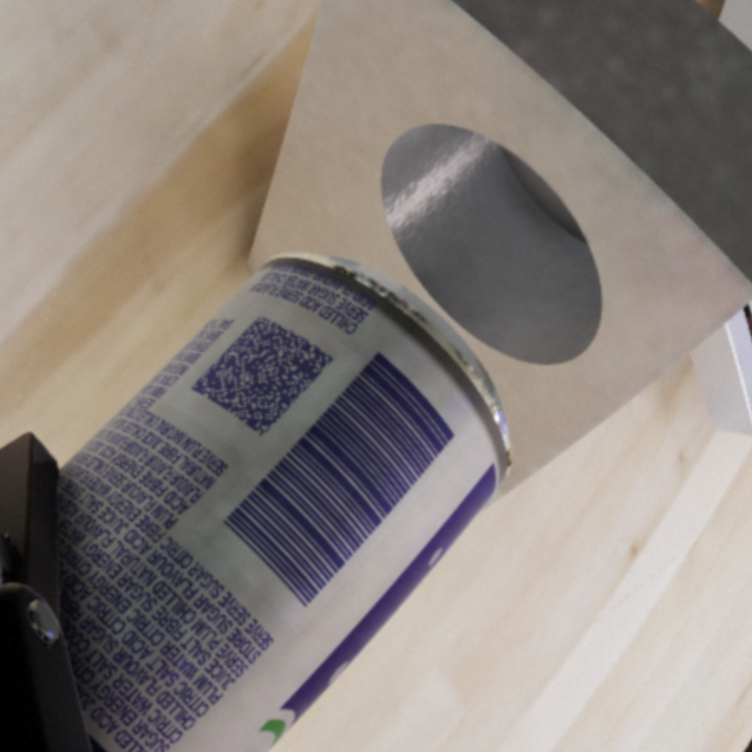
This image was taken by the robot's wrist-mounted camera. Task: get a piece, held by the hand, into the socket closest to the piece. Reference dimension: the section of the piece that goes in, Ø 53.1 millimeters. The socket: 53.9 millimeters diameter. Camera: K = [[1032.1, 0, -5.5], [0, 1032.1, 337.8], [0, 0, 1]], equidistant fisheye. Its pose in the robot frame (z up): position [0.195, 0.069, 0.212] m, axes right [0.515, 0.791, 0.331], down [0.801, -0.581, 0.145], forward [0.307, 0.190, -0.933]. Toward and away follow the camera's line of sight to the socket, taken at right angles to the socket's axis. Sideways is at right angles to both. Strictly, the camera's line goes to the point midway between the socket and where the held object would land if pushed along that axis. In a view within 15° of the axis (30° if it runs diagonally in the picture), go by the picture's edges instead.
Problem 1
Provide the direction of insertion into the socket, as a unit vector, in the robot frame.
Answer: [0.00, 1.00, 0.00]
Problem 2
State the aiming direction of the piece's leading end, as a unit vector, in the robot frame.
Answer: [-0.12, 0.99, 0.00]
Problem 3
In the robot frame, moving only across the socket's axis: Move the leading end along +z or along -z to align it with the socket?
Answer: -z
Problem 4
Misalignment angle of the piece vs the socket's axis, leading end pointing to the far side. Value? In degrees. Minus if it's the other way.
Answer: -4
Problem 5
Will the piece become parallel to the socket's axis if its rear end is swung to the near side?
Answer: Yes
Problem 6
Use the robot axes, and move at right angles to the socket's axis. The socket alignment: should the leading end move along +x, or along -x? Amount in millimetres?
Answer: 3.7 mm +x
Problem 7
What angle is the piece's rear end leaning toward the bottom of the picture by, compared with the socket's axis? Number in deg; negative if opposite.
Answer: +6
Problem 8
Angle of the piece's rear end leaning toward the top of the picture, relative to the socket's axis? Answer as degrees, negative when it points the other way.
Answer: -6
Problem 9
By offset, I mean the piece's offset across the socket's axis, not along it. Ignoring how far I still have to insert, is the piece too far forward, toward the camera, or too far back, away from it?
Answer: It's too far forward.
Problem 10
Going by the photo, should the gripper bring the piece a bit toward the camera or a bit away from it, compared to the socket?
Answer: A bit away from the camera, 12.0 mm.
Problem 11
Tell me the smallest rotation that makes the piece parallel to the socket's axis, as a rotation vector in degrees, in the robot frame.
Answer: [0, 0, -7]
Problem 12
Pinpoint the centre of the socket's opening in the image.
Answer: (485, 249)
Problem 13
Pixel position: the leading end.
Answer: (398, 356)
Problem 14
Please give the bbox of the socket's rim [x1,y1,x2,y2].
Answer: [380, 124, 602, 364]
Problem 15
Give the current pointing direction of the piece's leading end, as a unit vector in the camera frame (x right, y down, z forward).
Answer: [0.72, -0.68, 0.15]
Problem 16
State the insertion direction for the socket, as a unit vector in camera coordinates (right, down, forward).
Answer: [0.79, -0.58, 0.19]
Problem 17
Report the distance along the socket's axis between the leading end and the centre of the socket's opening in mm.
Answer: 36.1 mm
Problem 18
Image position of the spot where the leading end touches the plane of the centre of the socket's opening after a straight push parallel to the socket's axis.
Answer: (525, 237)
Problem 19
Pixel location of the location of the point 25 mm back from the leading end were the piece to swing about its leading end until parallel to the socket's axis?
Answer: (292, 451)
